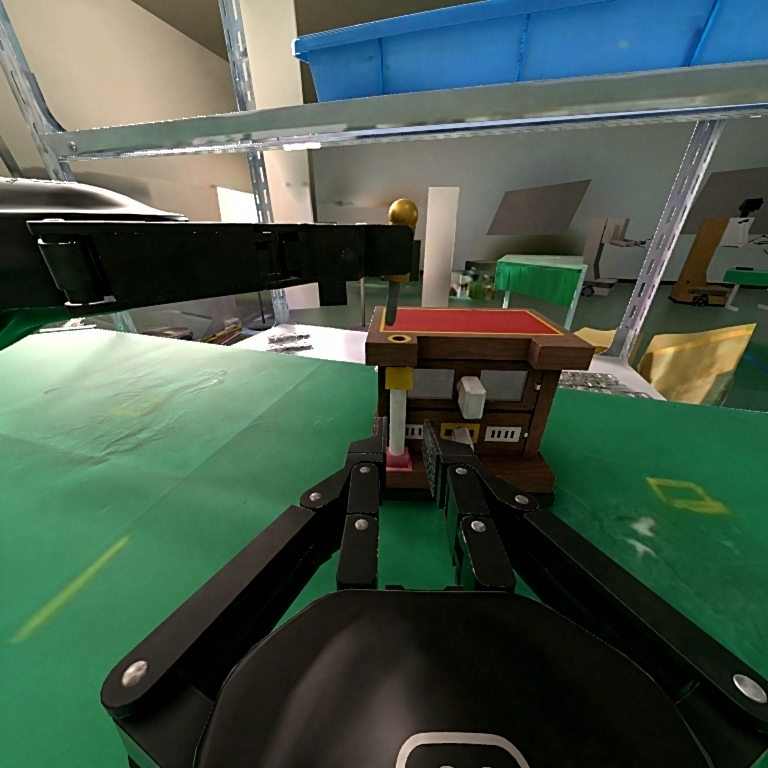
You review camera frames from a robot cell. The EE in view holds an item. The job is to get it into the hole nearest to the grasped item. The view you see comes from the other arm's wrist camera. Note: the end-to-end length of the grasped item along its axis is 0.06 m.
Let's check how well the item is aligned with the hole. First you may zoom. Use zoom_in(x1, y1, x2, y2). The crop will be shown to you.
zoom_in(350, 270, 450, 370)
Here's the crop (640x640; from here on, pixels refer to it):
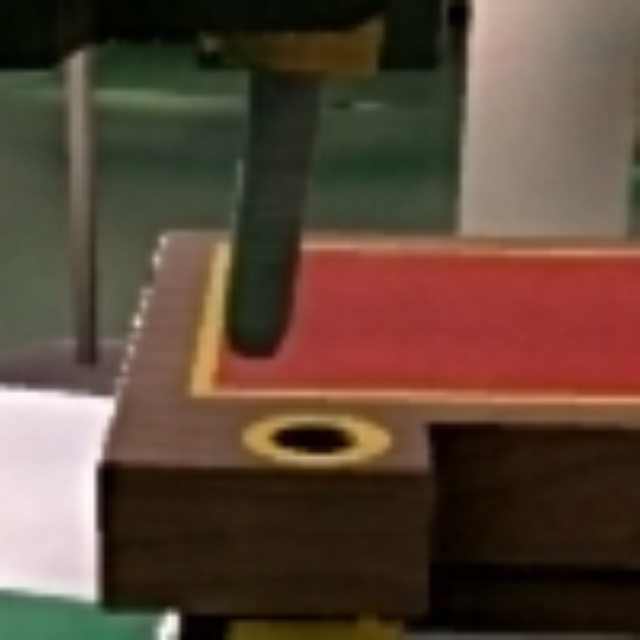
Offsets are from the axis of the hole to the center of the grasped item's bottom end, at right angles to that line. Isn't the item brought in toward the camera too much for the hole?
Yes
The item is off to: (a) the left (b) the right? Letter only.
a
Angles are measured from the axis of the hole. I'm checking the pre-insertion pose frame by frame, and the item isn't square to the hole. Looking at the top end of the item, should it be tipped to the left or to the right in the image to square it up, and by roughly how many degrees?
To the left, about 6.5°
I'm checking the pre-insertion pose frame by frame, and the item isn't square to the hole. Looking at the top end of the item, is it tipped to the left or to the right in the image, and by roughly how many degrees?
To the right, about 6.5°
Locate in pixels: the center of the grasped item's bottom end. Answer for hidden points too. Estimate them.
[251, 354]
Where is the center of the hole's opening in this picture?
[316, 438]
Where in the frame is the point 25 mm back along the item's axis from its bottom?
[291, 49]
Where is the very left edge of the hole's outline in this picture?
[275, 437]
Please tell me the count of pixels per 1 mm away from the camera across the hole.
3.6
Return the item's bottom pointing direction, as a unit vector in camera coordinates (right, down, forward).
[-0.12, 0.89, 0.43]
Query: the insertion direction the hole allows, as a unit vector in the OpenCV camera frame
[-0.01, 0.89, 0.45]
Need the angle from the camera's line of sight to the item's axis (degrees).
75.2°
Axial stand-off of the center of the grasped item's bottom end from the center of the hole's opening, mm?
8.6 mm
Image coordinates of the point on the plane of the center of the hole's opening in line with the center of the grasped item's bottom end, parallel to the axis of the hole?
[250, 450]
